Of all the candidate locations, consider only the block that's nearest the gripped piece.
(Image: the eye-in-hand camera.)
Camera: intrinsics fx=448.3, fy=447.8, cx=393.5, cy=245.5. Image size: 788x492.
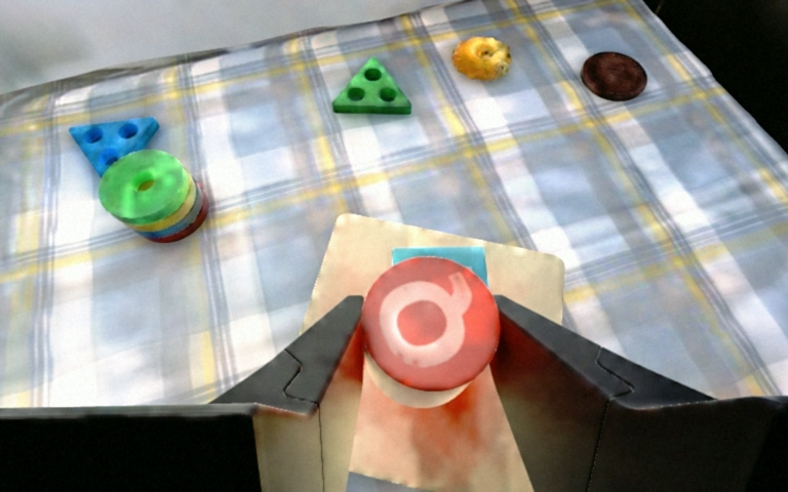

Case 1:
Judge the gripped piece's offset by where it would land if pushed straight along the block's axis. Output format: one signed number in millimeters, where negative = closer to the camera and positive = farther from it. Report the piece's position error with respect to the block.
-20

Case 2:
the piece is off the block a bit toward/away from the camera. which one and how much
toward, 20 mm

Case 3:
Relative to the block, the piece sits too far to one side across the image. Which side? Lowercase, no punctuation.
left

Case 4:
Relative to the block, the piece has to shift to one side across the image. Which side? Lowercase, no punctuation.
right
